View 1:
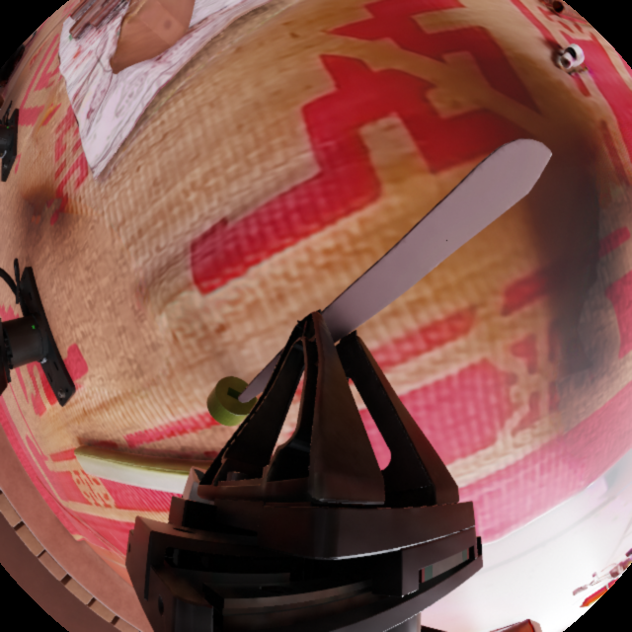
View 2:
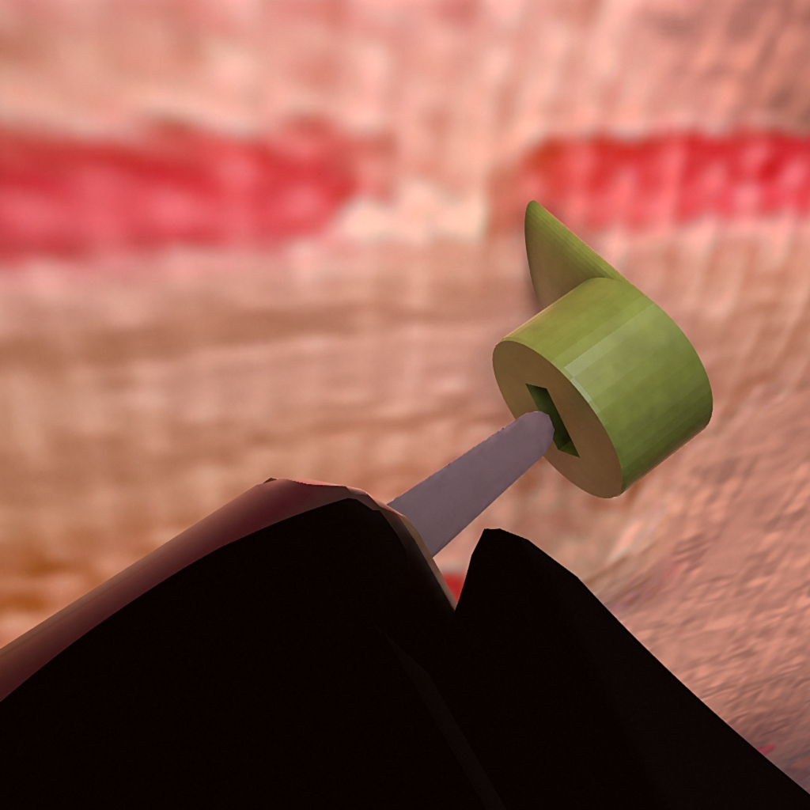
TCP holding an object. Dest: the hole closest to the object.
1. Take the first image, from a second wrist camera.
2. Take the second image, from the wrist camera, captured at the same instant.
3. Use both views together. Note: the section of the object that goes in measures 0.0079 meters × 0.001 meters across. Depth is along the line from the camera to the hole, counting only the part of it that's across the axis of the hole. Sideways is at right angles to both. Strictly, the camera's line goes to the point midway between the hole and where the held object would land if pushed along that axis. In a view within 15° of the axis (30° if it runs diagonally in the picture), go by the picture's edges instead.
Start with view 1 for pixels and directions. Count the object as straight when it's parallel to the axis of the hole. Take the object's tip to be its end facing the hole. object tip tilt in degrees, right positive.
-5
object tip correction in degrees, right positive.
5
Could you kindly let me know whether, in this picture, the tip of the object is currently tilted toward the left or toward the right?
The tip is tilted toward the left.
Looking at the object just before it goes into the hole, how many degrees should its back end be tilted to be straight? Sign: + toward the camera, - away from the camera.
-4°
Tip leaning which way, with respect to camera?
Away from the camera.
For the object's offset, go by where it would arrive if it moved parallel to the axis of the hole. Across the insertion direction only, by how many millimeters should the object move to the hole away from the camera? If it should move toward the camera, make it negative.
+3 mm
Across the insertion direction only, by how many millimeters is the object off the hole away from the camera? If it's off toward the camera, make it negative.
-3 mm
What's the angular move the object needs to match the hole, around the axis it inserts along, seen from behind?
6 degrees clockwise
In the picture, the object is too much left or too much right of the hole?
Too much right
